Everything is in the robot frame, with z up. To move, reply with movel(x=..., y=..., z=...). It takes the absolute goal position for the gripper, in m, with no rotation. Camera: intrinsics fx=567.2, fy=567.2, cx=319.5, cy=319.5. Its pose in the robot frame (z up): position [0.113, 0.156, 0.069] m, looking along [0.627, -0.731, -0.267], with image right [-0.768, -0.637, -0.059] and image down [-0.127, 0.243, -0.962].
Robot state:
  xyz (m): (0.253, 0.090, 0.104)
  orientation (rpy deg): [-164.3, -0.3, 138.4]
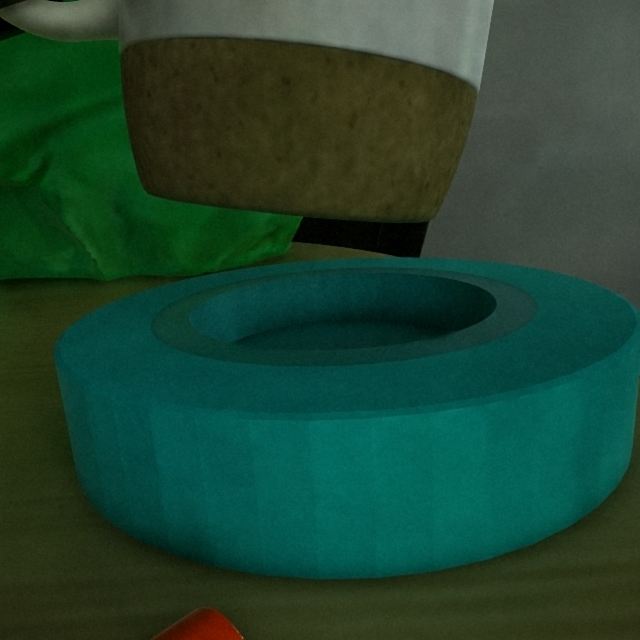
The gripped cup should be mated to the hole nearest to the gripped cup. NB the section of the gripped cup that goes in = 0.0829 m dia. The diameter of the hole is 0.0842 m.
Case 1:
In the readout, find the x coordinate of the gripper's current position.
0.253

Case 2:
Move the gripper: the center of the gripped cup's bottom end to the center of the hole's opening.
movel(x=0.247, y=0.079, z=0.077)
